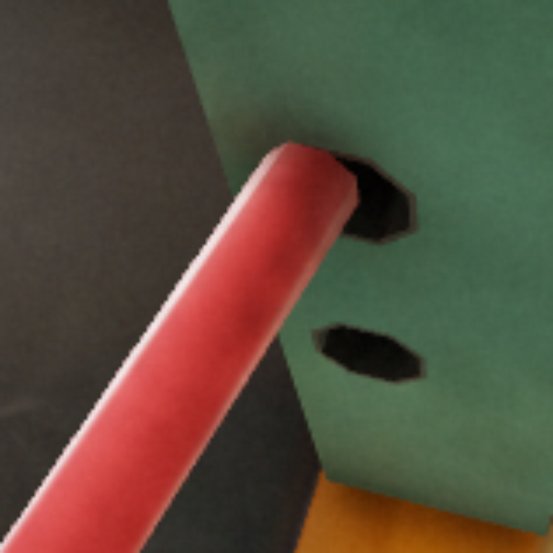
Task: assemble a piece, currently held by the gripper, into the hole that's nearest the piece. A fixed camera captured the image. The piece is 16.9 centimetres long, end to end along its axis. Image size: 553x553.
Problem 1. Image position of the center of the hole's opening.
(343, 198)
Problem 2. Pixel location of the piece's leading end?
(315, 174)
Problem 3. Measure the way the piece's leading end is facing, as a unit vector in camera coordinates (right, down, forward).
[0.41, -0.84, 0.35]
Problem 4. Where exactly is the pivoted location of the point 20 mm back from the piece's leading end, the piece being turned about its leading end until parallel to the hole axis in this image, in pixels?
(244, 369)
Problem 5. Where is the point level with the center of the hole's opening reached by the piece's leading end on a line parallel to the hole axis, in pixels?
(319, 164)
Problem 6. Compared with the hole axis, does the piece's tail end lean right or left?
left
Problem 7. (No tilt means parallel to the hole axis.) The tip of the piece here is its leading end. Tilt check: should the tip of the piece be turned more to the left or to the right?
left
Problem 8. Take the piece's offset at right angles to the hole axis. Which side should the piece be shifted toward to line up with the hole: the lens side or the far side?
the far side
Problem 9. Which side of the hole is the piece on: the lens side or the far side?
the lens side
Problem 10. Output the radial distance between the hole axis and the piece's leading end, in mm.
5.2
